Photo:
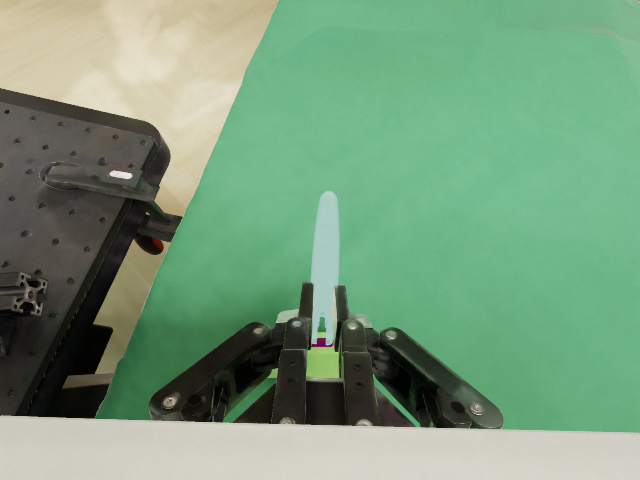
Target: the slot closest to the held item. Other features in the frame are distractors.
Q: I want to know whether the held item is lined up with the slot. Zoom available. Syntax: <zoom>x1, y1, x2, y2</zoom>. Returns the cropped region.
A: <zoom>250, 270, 380, 400</zoom>
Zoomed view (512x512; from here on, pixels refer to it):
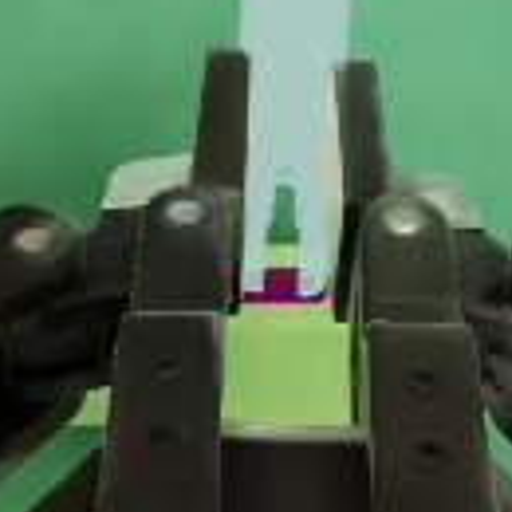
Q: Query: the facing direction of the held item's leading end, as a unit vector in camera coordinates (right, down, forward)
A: [-0.03, 0.85, 0.52]
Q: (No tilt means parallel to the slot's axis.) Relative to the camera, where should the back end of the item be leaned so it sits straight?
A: Toward the camera
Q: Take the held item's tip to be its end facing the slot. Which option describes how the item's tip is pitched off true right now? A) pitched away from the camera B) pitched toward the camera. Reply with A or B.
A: B
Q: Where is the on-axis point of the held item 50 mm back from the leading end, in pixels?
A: (292, 63)
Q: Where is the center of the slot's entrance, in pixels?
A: (278, 285)
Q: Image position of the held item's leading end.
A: (280, 281)
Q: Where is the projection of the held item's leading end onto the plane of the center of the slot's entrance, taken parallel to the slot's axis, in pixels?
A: (278, 314)
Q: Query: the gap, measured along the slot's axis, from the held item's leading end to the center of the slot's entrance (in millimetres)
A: 11.1 mm
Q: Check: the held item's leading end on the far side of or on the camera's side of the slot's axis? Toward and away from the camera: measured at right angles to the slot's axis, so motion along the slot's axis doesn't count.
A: Camera's side
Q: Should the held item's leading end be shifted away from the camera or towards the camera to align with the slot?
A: Away
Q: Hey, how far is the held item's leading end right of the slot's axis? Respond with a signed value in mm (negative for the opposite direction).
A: 0.4
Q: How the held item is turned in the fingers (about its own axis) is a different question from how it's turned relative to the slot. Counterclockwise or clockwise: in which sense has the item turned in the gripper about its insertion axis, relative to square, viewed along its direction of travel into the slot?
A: Clockwise
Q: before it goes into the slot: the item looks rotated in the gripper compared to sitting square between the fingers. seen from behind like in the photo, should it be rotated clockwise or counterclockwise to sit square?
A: counterclockwise
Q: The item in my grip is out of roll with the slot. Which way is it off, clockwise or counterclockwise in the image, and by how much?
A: Clockwise, by 6°.
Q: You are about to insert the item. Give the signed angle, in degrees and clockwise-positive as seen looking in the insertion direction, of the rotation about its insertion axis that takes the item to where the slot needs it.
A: -6°
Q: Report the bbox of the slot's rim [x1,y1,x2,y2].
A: [230, 268, 327, 302]
